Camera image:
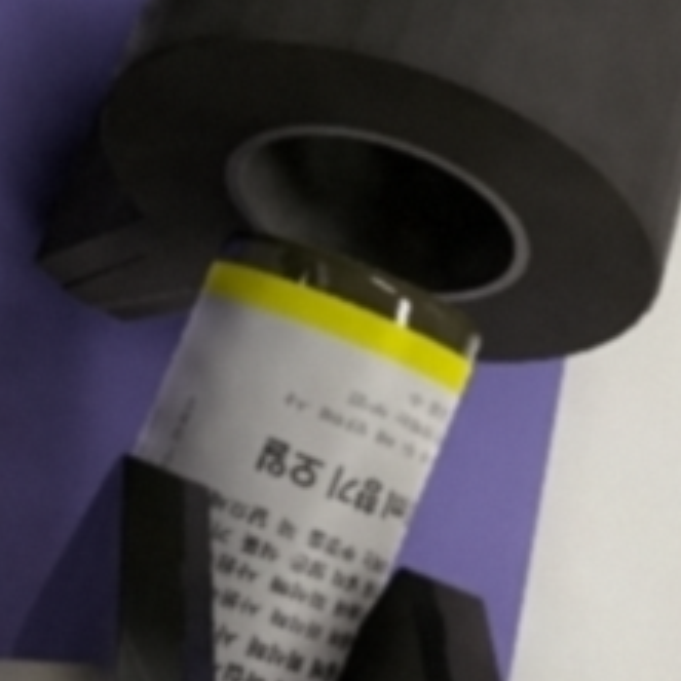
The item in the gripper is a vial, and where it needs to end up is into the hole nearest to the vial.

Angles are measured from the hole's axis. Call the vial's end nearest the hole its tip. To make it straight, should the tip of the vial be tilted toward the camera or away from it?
The tip should be tilted 20° away from the camera.
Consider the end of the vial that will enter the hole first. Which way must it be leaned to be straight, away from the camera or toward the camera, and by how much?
Away from the camera, 20°
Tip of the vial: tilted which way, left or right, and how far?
3° to the right
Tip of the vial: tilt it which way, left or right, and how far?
3° to the left
